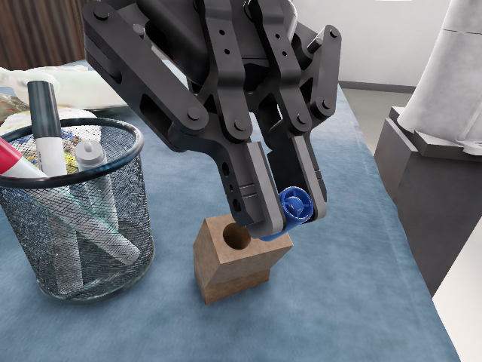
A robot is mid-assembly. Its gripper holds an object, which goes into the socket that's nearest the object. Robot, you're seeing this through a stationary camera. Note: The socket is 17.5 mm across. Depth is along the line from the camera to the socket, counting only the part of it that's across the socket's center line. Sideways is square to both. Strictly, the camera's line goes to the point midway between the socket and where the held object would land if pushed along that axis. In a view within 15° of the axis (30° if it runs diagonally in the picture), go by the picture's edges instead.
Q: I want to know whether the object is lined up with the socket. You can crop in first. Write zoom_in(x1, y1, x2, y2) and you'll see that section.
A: zoom_in(200, 180, 350, 330)
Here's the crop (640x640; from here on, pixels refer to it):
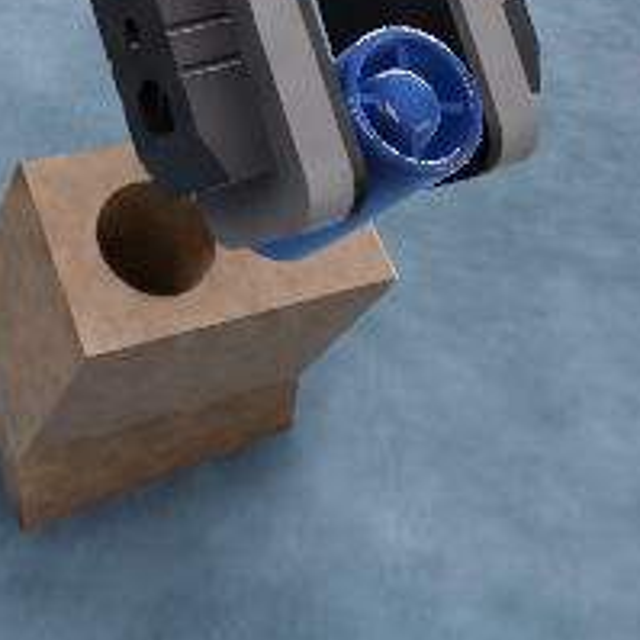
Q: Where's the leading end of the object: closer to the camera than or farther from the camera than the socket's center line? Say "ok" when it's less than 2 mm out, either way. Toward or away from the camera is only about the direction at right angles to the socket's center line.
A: closer
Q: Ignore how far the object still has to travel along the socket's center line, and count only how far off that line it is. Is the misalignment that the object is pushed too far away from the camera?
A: No
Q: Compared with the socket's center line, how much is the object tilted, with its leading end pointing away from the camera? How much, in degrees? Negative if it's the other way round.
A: 6.6
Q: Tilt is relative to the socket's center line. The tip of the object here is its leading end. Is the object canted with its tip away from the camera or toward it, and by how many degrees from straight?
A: Tip away from the camera, 6.6°
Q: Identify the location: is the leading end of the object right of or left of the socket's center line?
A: right
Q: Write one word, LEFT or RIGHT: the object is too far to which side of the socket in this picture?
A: RIGHT
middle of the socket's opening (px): [157, 237]
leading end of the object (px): [276, 193]
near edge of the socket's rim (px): [123, 282]
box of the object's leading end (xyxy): [212, 127, 339, 262]
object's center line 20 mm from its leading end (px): [363, 134]
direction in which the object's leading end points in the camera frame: [-0.37, 0.42, 0.83]
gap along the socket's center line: 31.8 mm
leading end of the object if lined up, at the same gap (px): [235, 116]
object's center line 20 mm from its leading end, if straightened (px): [347, 100]
